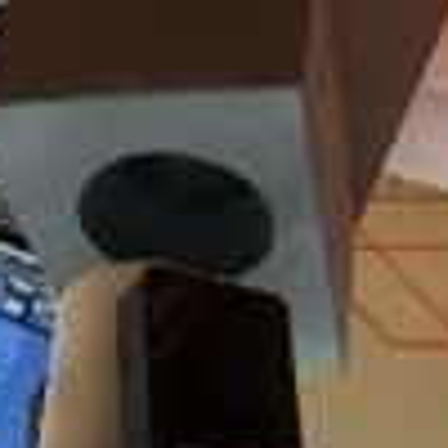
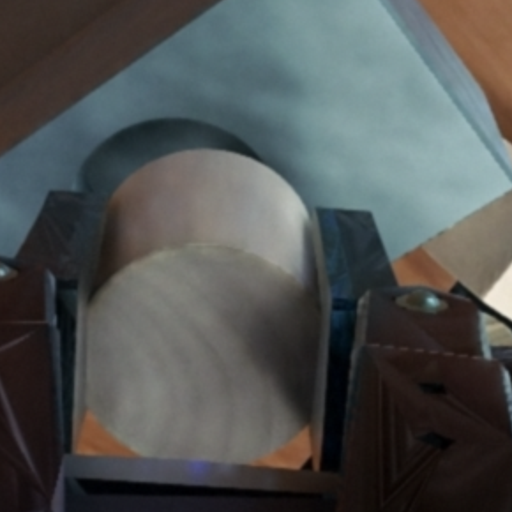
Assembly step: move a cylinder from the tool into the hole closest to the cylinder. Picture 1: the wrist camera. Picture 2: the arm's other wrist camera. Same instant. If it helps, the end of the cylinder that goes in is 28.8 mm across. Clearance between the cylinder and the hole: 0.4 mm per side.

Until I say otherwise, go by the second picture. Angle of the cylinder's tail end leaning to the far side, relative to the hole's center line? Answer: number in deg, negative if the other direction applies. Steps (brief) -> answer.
Leading end at (205, 249)
20 mm back along its center line: (201, 321)
If it were straight, that would be at (200, 334)
The difference has a component of 12.6 px to the near side
At about 7.19 px/mm, that's 12.6 / 7.19 = 1.8 mm
Its tail end leans asin(1.8 / 20) = 5° that way, so its leading end points to the far side
Final answer: -5

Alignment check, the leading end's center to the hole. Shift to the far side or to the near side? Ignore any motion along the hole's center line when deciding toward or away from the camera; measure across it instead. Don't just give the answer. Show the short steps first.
The second picture: leading end at (205, 249), hole at (174, 212)
The first picture: leading end at (158, 318), hole at (175, 223)
Let g be the gap along the axis, d the offset away from the second picture's camera, and s the offset to the right in the second picture
s ≈ 4.6 mm
In the second picture it looks 4.4 mm out along the axis: 0.47 g + 0.88 d - 0.02 s = 4.4
In the first picture it looks 13.7 mm out along the axis: 0.77 g - 0.24 d + 0.59 s = 13.7
Solving: g = 13.6 mm, d = -2.2 mm
Final answer: far side
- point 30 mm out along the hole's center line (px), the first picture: (139, 399)
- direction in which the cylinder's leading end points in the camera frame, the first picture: [0.05, -0.86, 0.50]
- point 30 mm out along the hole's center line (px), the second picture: (162, 330)
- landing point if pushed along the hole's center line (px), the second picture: (208, 202)
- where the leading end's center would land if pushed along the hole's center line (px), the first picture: (172, 244)
